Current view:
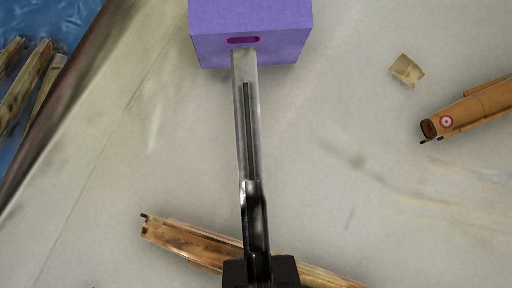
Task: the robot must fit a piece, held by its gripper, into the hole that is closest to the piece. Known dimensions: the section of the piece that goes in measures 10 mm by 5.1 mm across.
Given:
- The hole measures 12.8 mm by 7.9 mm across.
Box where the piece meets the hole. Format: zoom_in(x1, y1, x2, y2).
zoom_in(180, 10, 310, 140)
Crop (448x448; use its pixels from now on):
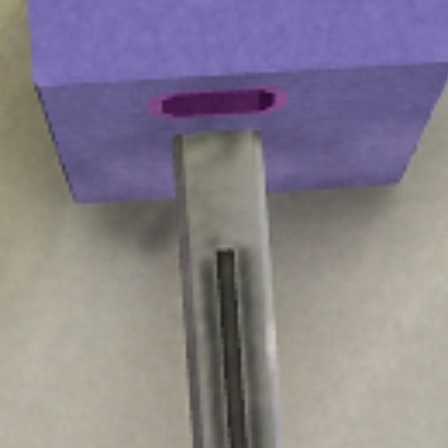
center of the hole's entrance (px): [218, 103]
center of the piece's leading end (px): [216, 136]
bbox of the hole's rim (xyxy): [161, 90, 275, 116]
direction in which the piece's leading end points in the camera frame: [-0.07, -1.00, 0.03]
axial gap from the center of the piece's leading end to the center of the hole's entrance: 4.4 mm
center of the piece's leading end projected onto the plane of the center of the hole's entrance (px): [213, 98]
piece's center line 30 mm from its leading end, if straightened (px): [235, 402]
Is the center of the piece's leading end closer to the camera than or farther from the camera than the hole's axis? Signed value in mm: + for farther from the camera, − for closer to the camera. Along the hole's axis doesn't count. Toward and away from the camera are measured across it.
-2.0
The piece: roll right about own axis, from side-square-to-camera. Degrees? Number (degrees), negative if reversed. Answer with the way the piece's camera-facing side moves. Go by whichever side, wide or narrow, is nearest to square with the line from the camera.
2
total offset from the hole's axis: 2.1 mm
